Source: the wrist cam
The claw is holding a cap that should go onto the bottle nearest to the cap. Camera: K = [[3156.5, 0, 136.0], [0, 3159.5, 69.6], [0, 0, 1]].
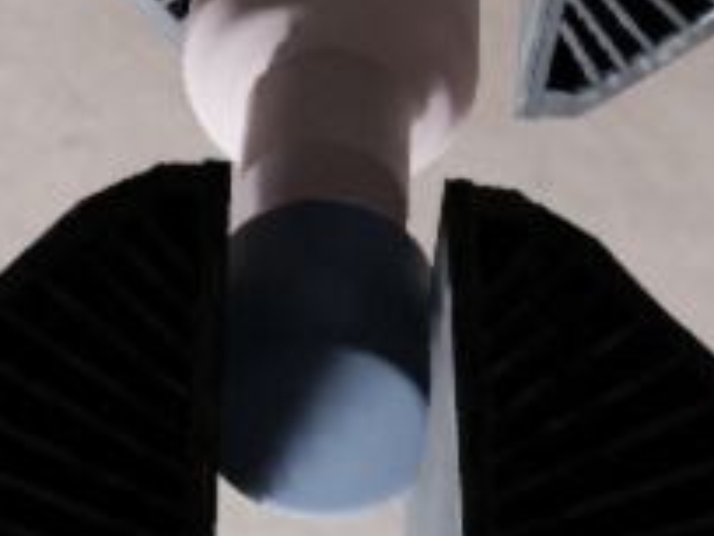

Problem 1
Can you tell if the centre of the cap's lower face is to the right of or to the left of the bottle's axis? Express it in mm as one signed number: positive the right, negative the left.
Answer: 0

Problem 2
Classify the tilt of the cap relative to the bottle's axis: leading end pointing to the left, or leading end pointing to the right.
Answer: Left

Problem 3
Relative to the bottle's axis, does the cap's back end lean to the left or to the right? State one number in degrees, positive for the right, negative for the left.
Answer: 2

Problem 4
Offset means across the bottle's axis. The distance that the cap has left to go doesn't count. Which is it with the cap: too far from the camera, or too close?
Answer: Too far from the camera, 4 mm.

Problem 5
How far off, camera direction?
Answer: 4 mm too far from the camera.

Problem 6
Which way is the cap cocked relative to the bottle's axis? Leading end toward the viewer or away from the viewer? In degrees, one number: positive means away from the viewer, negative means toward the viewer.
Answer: 1

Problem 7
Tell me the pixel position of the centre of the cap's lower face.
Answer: [320, 286]

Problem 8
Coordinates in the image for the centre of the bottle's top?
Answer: [321, 212]

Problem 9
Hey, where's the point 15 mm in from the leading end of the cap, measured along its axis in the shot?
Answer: [319, 430]

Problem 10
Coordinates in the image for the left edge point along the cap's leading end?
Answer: [204, 280]

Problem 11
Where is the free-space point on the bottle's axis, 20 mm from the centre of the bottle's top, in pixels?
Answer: [308, 406]

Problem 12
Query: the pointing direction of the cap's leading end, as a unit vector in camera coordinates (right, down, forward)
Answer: [0.05, -0.54, 0.84]

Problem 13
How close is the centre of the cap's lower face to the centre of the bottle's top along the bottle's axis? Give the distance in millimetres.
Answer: 3 mm

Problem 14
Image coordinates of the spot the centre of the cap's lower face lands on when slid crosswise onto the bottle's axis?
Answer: [319, 238]

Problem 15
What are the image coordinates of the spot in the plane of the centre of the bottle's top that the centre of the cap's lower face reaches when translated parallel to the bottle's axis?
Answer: [322, 259]
